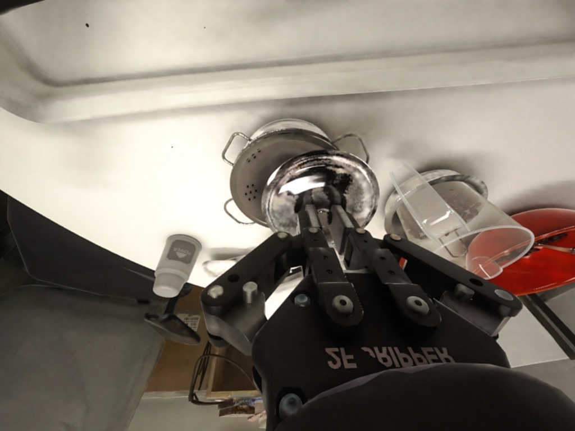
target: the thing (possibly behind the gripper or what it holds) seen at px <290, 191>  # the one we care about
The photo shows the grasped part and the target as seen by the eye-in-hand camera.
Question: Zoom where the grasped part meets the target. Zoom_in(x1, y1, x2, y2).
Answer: zoom_in(170, 60, 470, 360)
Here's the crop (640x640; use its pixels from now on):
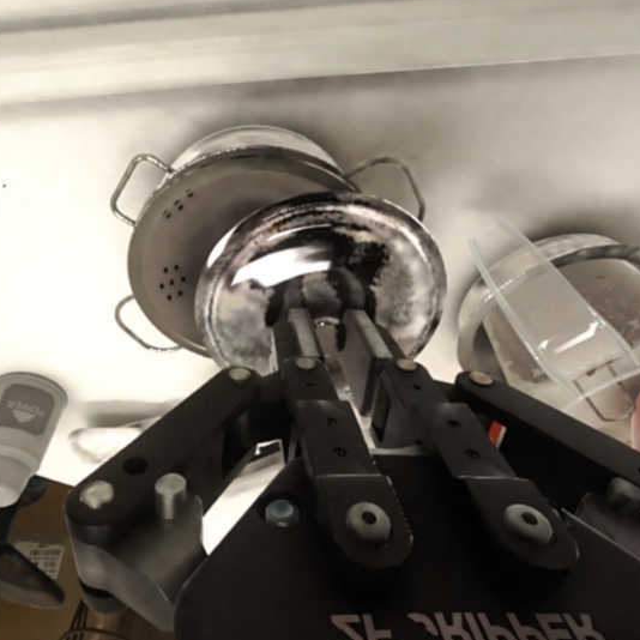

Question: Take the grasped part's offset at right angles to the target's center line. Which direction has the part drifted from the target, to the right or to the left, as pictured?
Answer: It has drifted to the right.

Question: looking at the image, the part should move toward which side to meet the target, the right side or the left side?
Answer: the left side

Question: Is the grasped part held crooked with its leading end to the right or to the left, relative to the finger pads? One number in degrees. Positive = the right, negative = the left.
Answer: 1

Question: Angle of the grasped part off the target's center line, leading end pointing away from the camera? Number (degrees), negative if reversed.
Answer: 8

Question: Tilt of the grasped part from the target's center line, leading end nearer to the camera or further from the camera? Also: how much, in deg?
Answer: further, 8°

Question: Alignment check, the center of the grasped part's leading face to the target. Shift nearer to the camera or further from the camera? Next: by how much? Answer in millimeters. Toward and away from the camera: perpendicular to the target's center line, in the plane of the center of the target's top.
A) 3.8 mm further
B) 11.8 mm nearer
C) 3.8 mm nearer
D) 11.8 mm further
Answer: B

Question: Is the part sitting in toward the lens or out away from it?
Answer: out
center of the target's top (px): (256, 281)
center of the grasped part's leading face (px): (318, 312)
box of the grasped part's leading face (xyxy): [195, 190, 445, 399]
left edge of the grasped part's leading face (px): (197, 329)
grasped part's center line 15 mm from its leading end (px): (324, 335)
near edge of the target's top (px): (233, 156)
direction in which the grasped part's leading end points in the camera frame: [-0.02, -0.60, 0.80]
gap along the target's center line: 9.9 mm
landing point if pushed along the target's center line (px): (315, 295)
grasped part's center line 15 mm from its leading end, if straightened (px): (324, 339)
